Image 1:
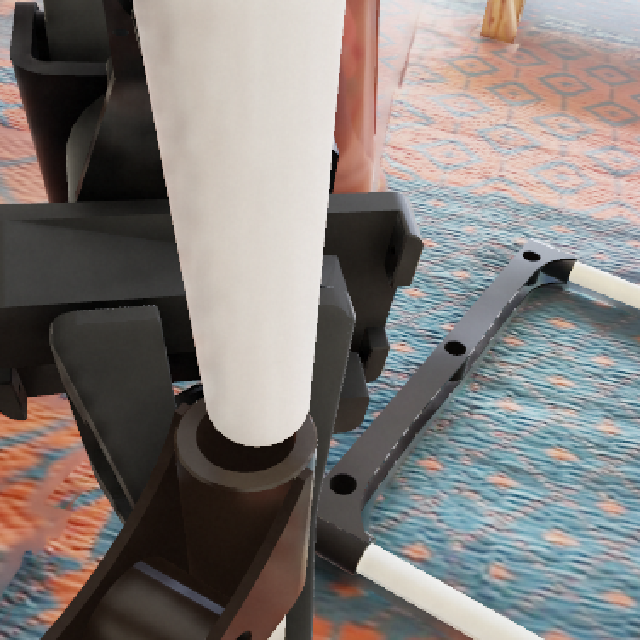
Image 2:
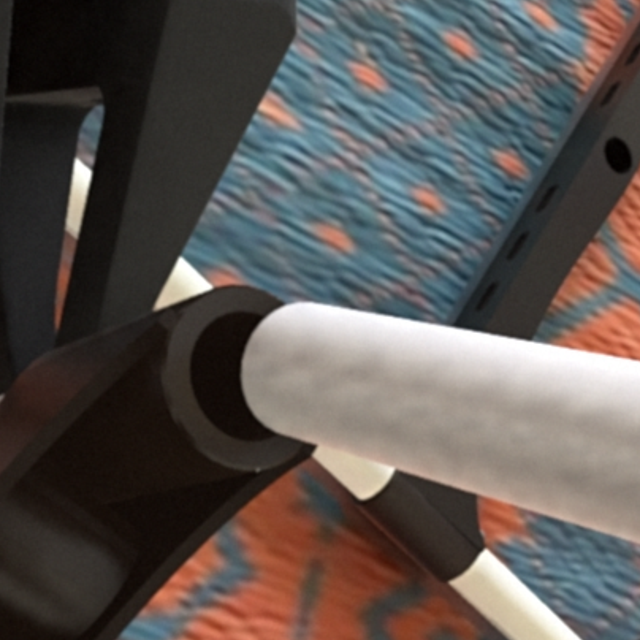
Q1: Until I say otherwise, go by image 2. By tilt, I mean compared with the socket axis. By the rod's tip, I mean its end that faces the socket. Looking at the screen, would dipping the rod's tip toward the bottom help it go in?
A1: Yes
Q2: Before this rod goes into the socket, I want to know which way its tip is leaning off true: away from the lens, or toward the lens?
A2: Away from the lens
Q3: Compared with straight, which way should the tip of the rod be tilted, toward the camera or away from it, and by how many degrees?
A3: Toward the camera, 7°
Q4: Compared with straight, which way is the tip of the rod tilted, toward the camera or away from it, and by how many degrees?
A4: Away from the camera, 7°
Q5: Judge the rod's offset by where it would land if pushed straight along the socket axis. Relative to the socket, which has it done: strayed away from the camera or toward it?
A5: away
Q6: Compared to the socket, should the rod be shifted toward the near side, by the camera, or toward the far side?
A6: Toward the near side, 1 mm.
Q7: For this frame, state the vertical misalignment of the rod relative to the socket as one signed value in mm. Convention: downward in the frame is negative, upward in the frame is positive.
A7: -1 mm
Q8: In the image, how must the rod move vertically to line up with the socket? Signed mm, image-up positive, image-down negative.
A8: +1 mm
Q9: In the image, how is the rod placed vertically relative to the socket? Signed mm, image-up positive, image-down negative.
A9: -1 mm
